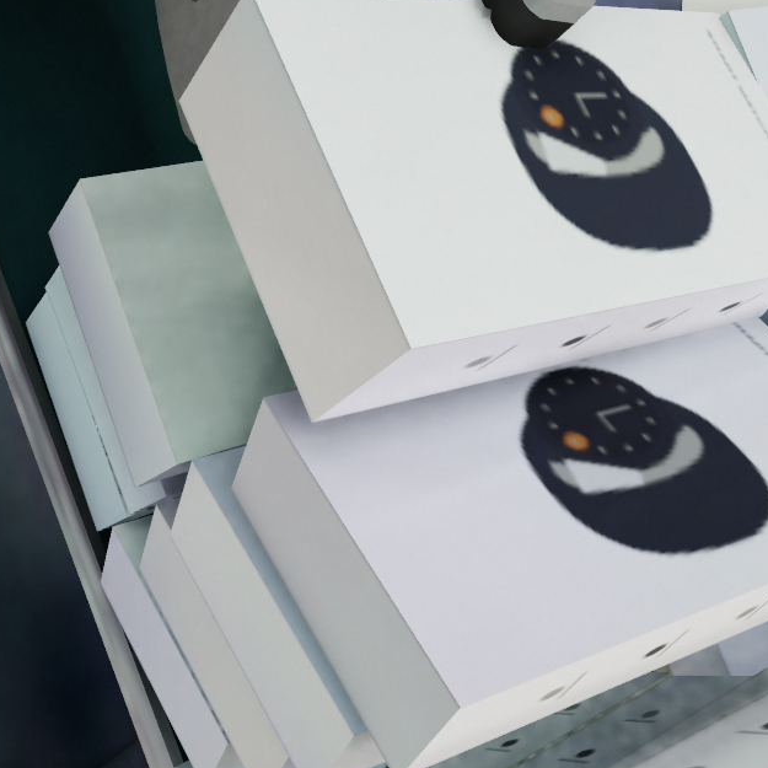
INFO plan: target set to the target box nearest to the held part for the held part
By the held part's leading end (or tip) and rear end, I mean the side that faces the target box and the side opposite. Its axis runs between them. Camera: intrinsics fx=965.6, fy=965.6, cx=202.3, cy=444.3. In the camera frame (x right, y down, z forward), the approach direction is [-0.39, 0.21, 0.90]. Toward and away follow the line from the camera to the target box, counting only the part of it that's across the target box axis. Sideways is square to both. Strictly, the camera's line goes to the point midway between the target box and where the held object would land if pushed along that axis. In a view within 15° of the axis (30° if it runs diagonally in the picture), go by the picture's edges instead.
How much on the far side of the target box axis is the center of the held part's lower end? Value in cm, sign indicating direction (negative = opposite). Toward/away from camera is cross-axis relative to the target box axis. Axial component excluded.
0.42
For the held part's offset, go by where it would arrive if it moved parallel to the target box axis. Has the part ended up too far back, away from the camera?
Yes
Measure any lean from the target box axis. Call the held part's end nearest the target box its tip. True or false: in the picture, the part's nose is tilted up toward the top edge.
False
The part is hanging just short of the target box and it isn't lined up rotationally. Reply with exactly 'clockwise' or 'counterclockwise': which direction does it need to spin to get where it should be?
counterclockwise
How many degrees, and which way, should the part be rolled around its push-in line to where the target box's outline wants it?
2° counterclockwise.
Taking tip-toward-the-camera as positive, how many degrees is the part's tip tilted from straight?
8 degrees
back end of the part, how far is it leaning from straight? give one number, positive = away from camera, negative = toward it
+8°
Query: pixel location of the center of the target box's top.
(373, 264)
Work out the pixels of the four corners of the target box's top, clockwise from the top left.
(78, 176), (523, 110), (608, 334), (176, 466)
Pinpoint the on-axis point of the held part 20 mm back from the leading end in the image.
(556, 178)
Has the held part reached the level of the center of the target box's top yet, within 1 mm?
No
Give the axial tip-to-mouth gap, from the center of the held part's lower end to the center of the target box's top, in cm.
4.35 cm
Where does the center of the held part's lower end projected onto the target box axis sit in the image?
(468, 199)
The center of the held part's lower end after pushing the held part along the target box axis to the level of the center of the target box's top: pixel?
(401, 286)
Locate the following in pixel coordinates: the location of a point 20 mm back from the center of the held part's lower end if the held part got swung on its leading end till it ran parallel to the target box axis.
(555, 190)
